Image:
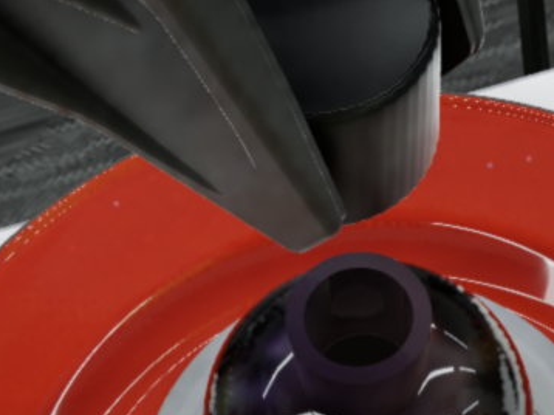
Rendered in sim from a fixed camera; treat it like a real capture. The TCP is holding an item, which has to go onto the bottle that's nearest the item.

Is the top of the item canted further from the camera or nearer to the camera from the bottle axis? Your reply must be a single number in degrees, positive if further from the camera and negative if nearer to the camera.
0

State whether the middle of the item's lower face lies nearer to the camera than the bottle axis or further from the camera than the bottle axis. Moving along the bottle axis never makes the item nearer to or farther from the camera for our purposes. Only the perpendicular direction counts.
further

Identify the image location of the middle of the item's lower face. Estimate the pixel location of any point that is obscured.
(326, 132)

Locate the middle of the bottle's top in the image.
(358, 316)

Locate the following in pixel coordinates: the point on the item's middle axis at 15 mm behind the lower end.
(319, 53)

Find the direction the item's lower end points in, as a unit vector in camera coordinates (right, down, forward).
[0.06, 0.48, 0.87]

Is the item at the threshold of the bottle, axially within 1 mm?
no

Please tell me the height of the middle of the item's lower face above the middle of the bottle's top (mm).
45.6

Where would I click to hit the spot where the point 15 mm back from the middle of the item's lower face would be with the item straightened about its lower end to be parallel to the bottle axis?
(317, 54)

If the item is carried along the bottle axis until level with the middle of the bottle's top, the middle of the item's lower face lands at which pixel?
(344, 305)
